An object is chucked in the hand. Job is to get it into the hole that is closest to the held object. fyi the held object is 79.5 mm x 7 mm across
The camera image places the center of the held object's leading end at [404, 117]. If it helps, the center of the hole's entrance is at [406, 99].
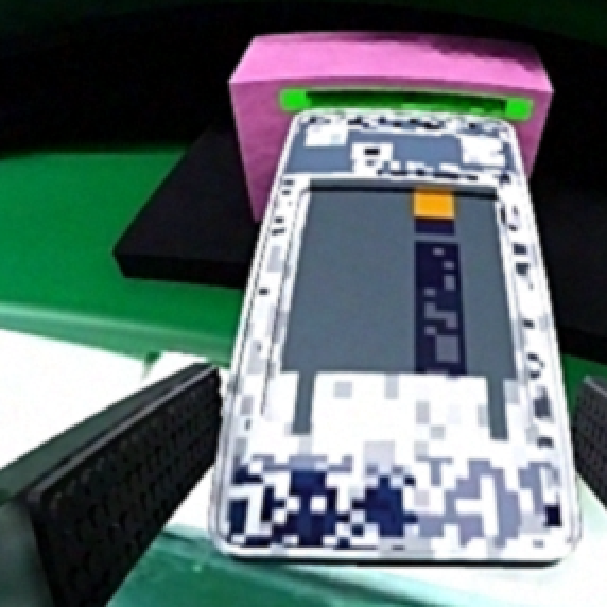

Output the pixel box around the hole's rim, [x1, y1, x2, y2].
[305, 91, 508, 115]
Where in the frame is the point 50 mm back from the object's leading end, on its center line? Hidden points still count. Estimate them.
[401, 193]
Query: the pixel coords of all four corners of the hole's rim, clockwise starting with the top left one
[305, 91], [508, 99], [504, 115], [306, 107]
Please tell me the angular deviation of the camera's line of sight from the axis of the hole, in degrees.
28 degrees
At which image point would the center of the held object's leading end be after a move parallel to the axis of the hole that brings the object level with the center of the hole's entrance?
[405, 91]
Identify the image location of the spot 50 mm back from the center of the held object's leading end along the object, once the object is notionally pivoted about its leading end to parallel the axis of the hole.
[402, 194]
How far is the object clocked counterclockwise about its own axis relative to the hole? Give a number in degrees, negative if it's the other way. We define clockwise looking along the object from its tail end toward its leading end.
-1
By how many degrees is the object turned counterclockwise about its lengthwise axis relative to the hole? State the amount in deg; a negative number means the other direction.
-1
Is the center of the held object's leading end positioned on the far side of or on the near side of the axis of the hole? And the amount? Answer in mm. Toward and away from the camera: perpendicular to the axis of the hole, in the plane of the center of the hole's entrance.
near side, 3.8 mm
